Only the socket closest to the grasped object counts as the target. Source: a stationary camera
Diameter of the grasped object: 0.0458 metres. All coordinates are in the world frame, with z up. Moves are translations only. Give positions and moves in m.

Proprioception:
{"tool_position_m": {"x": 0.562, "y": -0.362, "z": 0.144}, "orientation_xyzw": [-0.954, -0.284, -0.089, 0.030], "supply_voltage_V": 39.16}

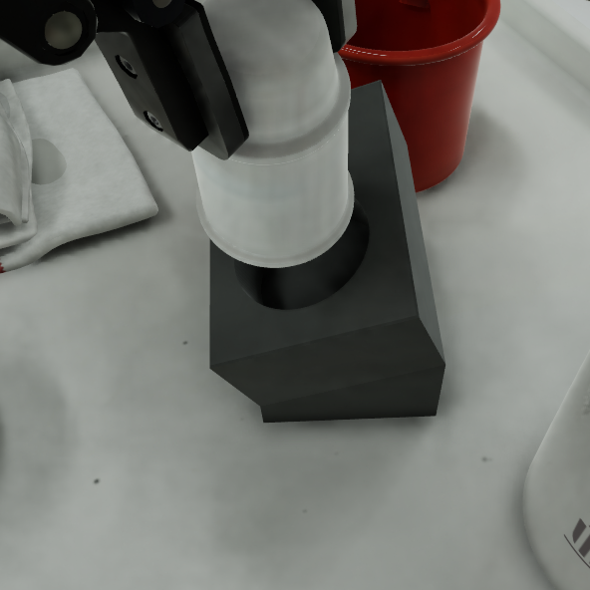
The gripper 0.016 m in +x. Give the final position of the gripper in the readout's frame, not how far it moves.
{"x": 0.578, "y": -0.362, "z": 0.144}
